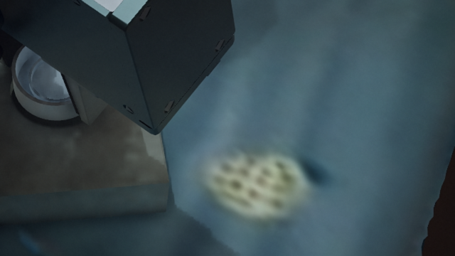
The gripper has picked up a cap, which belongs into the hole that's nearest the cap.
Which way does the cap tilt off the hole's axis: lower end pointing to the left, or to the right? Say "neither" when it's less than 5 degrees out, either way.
neither
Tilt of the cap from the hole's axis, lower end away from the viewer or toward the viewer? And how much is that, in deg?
Away, 7 degrees
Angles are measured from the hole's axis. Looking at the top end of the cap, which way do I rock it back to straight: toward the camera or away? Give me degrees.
Away from the camera, 7°
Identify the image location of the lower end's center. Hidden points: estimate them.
(57, 83)
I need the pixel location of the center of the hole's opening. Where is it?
(56, 90)
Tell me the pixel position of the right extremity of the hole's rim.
(102, 92)
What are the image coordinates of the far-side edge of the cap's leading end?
(58, 46)
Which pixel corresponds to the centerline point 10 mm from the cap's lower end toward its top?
(56, 70)
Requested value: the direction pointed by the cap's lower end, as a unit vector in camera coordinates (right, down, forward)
[-0.04, 0.50, 0.86]
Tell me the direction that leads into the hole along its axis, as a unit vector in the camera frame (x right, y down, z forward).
[-0.10, 0.60, 0.79]
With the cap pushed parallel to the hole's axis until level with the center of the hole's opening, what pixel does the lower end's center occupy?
(57, 89)
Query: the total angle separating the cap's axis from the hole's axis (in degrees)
8 degrees
